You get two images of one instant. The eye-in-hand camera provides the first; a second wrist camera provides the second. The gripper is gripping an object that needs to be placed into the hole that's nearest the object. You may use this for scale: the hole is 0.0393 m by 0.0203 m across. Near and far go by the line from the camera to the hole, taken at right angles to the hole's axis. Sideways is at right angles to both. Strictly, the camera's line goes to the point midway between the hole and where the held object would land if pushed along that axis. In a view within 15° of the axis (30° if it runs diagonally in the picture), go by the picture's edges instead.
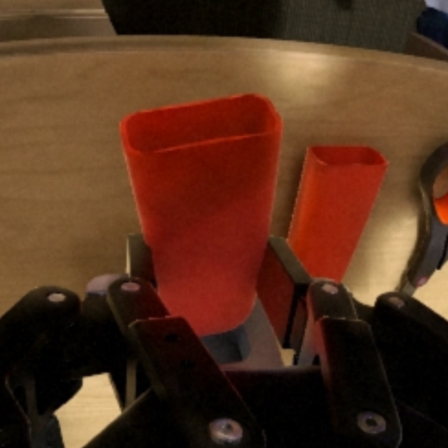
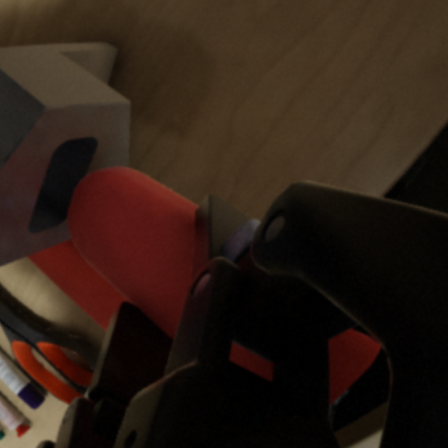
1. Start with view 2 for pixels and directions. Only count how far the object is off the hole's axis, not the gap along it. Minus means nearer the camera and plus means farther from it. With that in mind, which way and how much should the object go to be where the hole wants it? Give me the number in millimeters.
-10 mm
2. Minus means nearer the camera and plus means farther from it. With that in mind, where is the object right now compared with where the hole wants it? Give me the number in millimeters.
+10 mm
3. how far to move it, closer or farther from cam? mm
closer, 10 mm
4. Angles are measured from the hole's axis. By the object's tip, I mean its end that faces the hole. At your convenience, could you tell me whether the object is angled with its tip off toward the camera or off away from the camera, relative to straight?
Away
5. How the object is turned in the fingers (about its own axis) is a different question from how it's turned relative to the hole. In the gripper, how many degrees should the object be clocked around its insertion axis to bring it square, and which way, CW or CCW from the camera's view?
7.2° CW
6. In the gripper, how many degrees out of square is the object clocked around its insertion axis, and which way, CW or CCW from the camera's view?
7.2° CCW
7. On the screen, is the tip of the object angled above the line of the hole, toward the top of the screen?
No
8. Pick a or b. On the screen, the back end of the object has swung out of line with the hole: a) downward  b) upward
b
